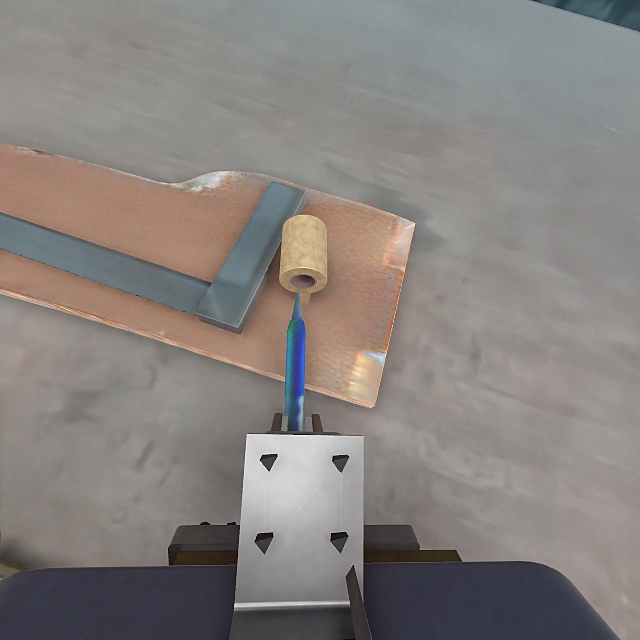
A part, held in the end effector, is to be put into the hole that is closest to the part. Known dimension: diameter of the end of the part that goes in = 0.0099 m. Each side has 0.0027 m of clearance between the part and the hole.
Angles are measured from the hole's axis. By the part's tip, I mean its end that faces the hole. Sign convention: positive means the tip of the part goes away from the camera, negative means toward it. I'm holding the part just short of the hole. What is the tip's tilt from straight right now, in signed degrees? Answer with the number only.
-12
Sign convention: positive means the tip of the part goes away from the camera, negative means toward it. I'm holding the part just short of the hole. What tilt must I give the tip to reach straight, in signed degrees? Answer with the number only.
12
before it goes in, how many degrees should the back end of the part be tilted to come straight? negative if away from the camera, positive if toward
+12°
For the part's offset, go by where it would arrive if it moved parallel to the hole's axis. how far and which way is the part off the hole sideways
3.4 mm left
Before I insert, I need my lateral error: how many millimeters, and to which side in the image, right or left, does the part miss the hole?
3.4 mm, left
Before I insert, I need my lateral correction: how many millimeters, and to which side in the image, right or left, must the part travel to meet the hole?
3.4 mm, right
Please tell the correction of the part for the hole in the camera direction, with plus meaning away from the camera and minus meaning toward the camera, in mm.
+3.2 mm
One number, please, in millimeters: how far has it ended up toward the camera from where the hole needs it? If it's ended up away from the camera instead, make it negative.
+3.2 mm
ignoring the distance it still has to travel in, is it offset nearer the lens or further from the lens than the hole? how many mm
nearer the lens, 3.2 mm
